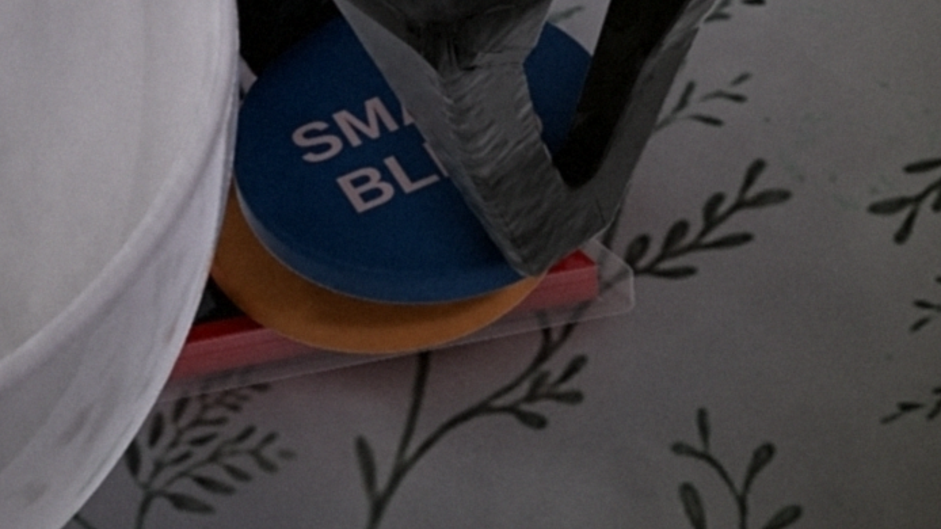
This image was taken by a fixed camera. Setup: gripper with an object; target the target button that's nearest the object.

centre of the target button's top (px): (379,183)
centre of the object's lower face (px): (428,162)
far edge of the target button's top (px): (367,46)
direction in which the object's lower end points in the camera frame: [0.11, 0.69, 0.72]
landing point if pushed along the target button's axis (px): (436,257)
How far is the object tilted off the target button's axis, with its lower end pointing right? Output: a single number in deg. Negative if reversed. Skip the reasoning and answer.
1.4
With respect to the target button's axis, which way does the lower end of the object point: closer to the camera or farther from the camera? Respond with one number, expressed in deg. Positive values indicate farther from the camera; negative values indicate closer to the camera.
-1.6
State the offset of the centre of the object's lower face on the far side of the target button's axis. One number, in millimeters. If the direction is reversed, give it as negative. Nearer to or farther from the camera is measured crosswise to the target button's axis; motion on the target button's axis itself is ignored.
-14
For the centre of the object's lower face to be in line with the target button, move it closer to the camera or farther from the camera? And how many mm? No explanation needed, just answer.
farther, 14 mm
